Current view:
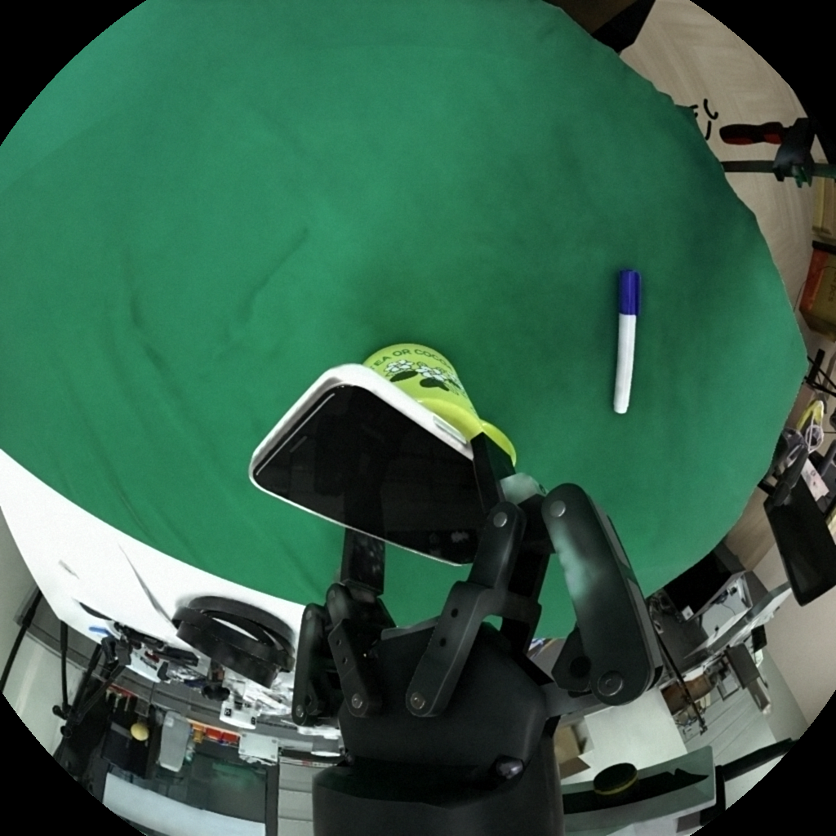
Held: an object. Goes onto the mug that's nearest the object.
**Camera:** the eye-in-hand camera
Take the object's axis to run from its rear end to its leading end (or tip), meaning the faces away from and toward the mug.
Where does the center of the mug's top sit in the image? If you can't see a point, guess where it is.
(417, 468)
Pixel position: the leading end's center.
(411, 482)
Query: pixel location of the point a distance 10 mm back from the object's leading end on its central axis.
(412, 500)
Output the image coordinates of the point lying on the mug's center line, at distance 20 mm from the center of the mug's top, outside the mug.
(421, 492)
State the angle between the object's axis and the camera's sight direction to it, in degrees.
54°
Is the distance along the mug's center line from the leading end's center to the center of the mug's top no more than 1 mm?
no
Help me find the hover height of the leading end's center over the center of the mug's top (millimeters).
28.2 mm
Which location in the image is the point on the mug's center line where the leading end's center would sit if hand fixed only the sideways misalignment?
(423, 503)
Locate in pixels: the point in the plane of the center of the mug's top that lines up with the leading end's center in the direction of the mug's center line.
(406, 448)
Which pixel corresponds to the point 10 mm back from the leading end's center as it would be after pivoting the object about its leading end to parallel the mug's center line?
(412, 496)
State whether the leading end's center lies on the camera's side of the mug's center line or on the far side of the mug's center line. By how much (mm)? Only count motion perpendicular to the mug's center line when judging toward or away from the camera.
camera's side, 14.3 mm
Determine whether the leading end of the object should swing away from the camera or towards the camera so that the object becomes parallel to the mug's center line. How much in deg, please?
away, 15°
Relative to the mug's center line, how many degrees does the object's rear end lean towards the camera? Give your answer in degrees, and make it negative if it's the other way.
-15
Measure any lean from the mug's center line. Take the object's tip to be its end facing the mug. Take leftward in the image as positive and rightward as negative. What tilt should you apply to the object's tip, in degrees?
2°
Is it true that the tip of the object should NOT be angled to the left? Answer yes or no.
no
